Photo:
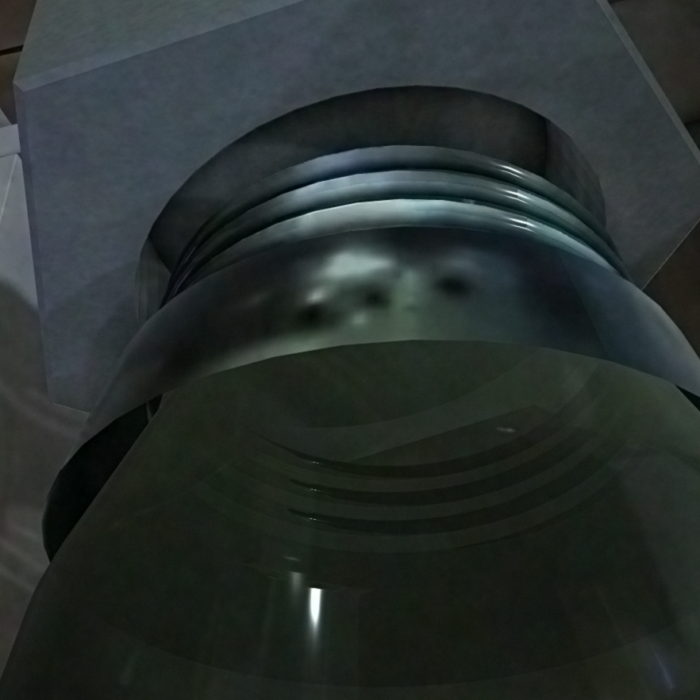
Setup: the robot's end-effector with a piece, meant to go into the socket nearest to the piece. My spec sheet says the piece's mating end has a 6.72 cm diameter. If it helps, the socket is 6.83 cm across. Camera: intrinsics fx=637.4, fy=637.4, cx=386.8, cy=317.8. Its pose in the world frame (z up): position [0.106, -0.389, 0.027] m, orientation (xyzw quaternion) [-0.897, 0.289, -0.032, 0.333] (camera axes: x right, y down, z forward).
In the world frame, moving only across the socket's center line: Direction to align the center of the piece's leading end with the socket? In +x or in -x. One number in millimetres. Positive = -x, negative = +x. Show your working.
Move right ≈ -0.2 mm, along [0.94, -0.35, 0.05]
Move away from the camera ≈ 0.6 mm, along [0.04, -0.02, -1.00]
x: -0.2 × 0.94 + 0.6 × 0.04 = -0.2 mm
=> 0.2
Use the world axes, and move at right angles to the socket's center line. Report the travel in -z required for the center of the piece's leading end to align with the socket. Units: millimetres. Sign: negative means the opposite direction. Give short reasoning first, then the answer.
Move right ≈ -0.2 mm, along [0.94, -0.35, 0.05]
Move away from the camera ≈ 0.6 mm, along [0.04, -0.02, -1.00]
z: -0.2 × 0.05 + 0.6 × -1.0 = -0.6 mm
=> 0.6
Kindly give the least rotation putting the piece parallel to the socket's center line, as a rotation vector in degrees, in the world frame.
[7, -3, 10]
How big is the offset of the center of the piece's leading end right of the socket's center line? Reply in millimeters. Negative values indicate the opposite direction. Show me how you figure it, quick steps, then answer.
Leading end at [397, 345], socket at [382, 300]
Gap along the axis ≈ 9.1 mm
Pushed straight in, it lands at [383, 297]
Its miss has a component of 1.7 px right
Scale that way ≈ 6.8 px/mm
Offset = 1.7 / 6.8 = 0.2 mm
=> 0.2
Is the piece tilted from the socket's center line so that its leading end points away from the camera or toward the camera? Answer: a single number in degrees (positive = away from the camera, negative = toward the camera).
8
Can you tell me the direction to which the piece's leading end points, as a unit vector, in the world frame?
[0.51, 0.85, -0.13]
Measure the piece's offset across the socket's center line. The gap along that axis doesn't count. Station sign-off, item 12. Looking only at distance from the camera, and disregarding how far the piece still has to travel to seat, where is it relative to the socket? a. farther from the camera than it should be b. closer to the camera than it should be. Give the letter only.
b
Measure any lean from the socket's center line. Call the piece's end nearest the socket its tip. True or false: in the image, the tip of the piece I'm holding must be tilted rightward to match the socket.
False
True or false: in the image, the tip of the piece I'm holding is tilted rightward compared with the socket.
True
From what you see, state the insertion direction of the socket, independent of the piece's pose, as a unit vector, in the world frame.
[0.35, 0.94, 0.00]
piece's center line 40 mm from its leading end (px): [413, 659]
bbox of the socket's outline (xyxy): [134, 87, 606, 427]
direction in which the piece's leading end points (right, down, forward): [-0.02, -0.69, 0.72]
